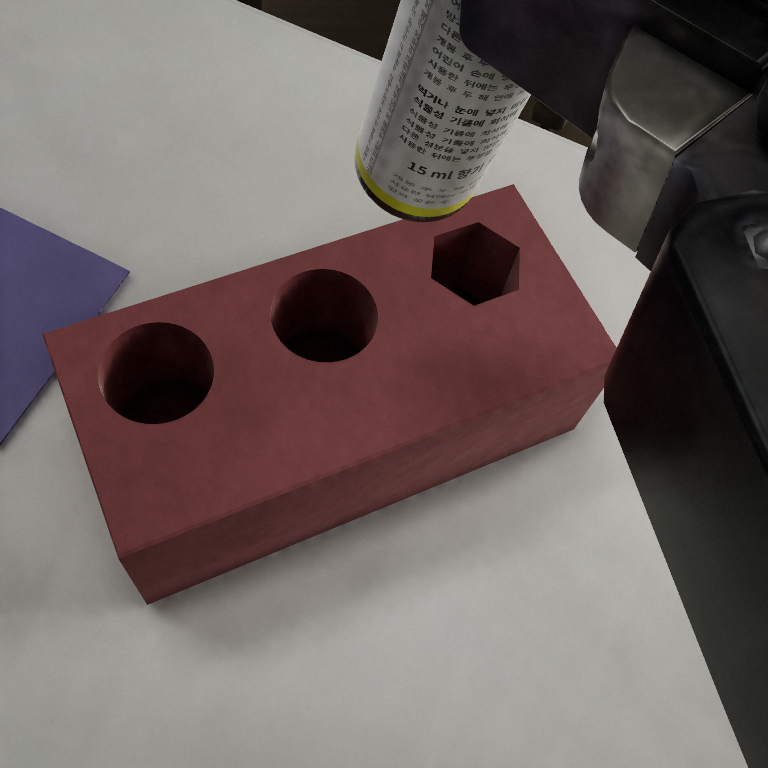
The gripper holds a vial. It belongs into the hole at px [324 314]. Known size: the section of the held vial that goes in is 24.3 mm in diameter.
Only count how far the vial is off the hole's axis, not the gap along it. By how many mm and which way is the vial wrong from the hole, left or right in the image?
15 mm right
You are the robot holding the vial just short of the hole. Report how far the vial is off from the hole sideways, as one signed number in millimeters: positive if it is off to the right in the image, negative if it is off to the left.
+15 mm
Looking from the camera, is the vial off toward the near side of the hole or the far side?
Far side
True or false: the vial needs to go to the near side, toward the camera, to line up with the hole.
True
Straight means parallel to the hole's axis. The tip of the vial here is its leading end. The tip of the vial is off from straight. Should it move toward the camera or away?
toward
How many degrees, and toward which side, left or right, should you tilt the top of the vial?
8 degrees, left
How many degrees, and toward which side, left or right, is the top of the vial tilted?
8 degrees, right
